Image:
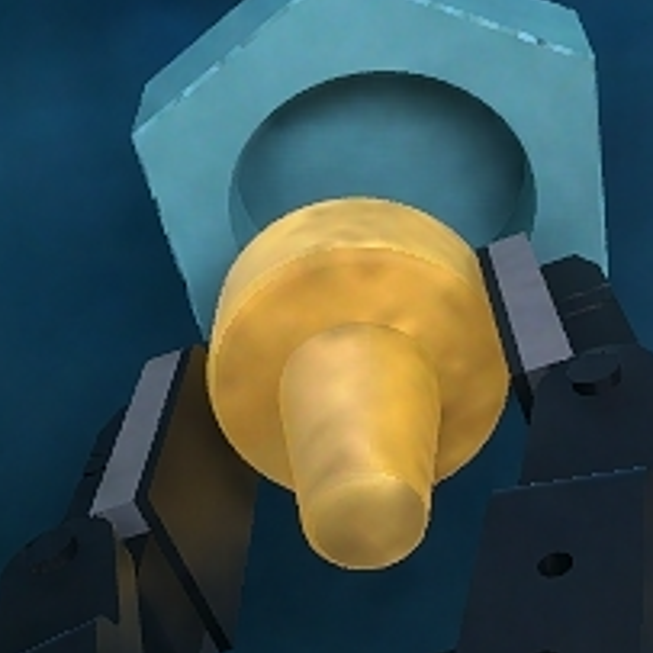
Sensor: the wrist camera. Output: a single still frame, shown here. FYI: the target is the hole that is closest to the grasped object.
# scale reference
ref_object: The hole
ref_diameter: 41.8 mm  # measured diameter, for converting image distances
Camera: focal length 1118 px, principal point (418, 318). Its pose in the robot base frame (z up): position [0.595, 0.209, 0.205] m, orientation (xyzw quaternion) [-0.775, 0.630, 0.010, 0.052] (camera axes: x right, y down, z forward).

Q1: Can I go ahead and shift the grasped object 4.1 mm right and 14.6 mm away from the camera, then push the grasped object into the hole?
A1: Not yet. That move goes the wrong way. Tilt the grasped object's back end 9.3° away from the camera, pivoting on its leading end. Shift the grasped object 4.1 mm right and 14.6 mm towards the camera. Then guide it straight in.
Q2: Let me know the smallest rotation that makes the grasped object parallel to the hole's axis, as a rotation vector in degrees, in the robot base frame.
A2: [2, -9, -2]
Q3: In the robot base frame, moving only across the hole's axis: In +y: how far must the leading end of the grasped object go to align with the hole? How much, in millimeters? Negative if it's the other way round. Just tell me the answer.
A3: -2.5
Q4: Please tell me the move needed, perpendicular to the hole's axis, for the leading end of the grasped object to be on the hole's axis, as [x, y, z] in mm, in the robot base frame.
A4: [11.8, -2.5, 9.3]
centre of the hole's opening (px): (383, 212)
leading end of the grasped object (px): (357, 321)
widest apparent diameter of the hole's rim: 308 px
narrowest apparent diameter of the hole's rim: 260 px
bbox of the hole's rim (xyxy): [228, 72, 536, 331]
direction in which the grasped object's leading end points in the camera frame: [-0.07, -0.48, 0.88]
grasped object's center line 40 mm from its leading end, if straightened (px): (362, 541)
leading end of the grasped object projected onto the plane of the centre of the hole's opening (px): (357, 299)
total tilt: 9.3°
